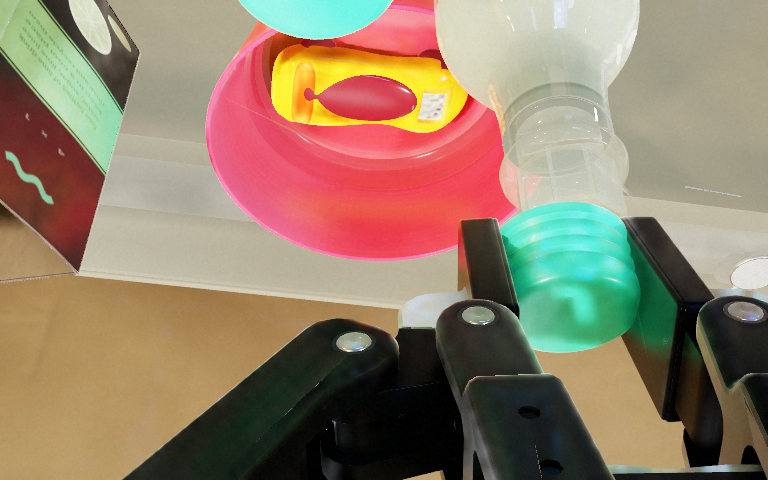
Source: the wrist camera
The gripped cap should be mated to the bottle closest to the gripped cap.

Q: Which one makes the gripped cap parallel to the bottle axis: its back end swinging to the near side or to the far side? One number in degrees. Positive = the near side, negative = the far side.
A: 2

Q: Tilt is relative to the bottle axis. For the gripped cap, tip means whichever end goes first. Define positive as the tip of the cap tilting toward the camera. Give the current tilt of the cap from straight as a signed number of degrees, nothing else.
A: 2

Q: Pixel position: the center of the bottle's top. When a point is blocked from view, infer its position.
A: [574, 230]

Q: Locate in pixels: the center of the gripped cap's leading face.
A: [558, 244]

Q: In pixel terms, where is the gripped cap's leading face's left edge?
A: [490, 255]

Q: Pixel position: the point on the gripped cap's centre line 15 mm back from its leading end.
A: [569, 309]

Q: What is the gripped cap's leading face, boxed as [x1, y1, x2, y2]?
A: [489, 198, 628, 284]

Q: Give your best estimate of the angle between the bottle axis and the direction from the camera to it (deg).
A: 49°

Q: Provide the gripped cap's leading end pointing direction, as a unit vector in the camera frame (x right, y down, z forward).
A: [-0.01, -0.78, 0.63]

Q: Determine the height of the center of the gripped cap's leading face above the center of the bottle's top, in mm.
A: 2.3 mm

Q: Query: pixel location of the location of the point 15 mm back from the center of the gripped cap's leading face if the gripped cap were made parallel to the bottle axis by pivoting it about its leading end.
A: [568, 307]

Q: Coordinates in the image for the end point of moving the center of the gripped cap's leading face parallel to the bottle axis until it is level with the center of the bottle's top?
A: [556, 234]
